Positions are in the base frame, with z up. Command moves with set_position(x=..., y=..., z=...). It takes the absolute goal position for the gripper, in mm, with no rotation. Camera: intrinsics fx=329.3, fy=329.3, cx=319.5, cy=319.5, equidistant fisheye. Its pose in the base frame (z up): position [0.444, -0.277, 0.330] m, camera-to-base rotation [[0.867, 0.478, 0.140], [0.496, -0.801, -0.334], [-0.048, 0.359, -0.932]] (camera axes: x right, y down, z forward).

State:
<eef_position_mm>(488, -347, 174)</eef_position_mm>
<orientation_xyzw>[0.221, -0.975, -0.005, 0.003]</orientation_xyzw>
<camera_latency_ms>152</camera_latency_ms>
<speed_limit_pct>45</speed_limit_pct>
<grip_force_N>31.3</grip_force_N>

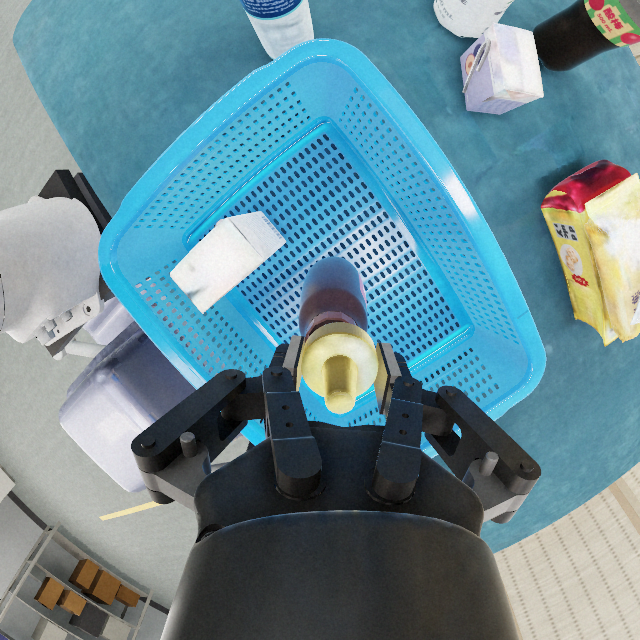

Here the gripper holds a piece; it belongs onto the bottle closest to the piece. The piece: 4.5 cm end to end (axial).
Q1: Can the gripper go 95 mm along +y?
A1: set_position(x=488, y=-252, z=174)
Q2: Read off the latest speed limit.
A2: 45%
